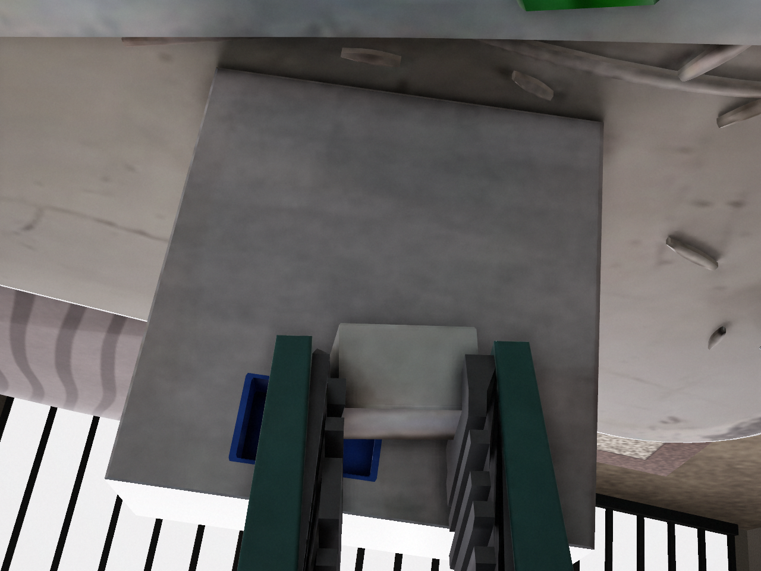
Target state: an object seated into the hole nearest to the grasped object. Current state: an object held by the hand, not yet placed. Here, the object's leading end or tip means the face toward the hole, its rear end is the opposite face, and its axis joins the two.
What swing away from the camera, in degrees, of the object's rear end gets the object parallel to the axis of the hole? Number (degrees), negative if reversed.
-4
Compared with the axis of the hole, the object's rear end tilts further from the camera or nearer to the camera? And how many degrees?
4° further
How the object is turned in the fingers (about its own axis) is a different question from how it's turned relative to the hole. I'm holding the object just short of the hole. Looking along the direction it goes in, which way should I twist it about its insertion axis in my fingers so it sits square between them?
Clockwise
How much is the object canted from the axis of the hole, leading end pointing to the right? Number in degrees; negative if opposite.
0
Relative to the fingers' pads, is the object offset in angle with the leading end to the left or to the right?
Left
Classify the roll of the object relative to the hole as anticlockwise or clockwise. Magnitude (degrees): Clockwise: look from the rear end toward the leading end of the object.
8° anticlockwise
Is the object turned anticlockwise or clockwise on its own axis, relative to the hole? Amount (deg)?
8° anticlockwise
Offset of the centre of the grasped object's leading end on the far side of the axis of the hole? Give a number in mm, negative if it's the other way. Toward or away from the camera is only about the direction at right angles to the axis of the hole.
-2.0
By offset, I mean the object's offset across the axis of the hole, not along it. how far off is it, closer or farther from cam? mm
closer, 2.0 mm
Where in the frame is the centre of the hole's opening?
[309, 426]
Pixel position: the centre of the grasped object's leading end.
[398, 399]
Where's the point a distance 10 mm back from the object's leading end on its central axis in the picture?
[406, 365]
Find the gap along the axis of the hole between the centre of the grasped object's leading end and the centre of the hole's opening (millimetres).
21.1
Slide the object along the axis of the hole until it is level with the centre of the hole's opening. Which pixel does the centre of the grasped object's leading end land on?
[387, 445]
